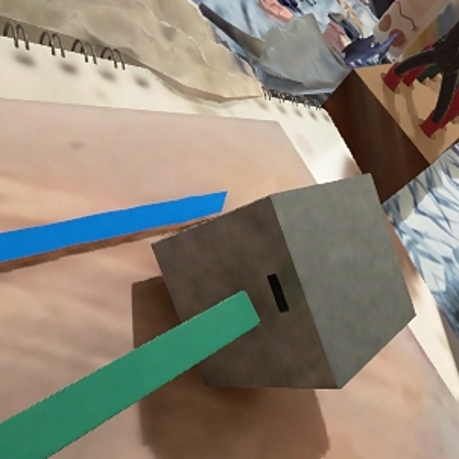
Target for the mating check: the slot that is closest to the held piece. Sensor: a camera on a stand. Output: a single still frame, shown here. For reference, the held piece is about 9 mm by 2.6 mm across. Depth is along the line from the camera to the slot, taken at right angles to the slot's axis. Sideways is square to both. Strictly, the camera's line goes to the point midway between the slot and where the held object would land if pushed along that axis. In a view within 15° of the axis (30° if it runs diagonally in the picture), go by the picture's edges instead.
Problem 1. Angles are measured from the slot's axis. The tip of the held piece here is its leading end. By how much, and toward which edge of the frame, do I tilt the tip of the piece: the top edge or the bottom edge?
3.5° toward the bottom edge
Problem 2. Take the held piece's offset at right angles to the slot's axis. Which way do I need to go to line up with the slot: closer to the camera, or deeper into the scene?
Closer to the camera.
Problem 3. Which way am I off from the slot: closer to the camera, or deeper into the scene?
Deeper into the scene.
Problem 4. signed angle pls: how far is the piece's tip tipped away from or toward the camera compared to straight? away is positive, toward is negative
-10.3°
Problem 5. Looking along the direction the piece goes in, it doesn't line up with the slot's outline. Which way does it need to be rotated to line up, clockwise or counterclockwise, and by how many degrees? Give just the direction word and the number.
clockwise 11.3
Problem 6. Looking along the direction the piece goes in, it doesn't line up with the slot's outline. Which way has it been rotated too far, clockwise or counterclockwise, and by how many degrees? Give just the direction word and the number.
counterclockwise 11.3
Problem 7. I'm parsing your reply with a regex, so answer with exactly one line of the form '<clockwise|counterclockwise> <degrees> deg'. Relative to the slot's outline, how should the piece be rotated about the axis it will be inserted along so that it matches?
clockwise 11.3 deg
